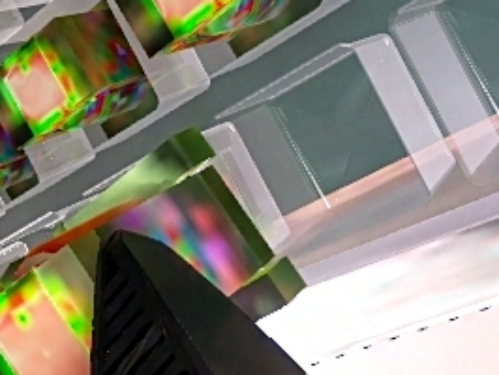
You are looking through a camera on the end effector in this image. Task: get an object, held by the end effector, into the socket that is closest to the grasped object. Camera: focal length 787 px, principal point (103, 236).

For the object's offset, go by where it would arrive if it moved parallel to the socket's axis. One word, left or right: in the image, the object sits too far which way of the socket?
left
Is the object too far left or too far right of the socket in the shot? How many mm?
Left, 6.7 mm
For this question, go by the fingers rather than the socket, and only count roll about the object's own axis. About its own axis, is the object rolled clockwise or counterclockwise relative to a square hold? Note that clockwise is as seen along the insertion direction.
Counterclockwise
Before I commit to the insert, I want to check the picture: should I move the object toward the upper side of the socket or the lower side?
Move it toward the upper side in the picture.
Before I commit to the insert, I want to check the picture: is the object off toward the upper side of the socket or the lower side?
It's off toward the lower side in the picture.
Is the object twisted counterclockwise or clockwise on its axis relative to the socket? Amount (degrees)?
7 degrees counterclockwise
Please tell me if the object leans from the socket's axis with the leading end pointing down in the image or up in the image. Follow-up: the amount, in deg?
0 degrees
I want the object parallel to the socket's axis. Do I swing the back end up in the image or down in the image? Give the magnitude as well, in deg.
0 degrees
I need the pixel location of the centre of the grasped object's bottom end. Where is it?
(201, 237)
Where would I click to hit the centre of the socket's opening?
(311, 160)
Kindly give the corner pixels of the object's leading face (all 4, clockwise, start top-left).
(116, 205), (202, 137), (297, 273), (200, 328)
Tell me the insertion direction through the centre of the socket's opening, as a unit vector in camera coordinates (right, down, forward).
[0.56, -0.31, 0.76]
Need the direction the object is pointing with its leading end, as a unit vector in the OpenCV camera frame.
[0.55, -0.31, 0.77]
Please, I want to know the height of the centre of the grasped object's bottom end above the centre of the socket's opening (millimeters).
40.5
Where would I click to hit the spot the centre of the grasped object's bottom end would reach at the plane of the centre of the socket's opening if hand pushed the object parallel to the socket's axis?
(281, 183)
